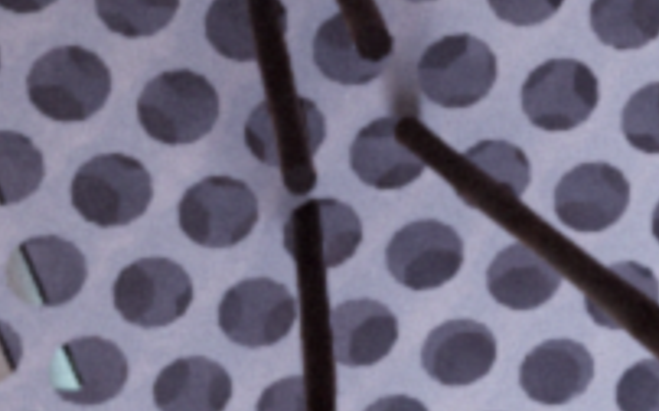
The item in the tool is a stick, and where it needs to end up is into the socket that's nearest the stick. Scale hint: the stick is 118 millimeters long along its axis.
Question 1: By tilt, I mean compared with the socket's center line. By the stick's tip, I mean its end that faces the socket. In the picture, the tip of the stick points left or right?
left

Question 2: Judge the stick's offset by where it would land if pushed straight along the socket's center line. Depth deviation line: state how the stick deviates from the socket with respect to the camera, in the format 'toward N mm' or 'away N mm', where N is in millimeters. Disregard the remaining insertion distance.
toward 2 mm

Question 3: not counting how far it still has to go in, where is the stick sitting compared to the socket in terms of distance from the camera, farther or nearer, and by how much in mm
nearer, 2 mm

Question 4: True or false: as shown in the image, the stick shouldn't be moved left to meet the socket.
False

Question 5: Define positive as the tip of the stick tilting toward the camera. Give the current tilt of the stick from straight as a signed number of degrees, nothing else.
-9.3
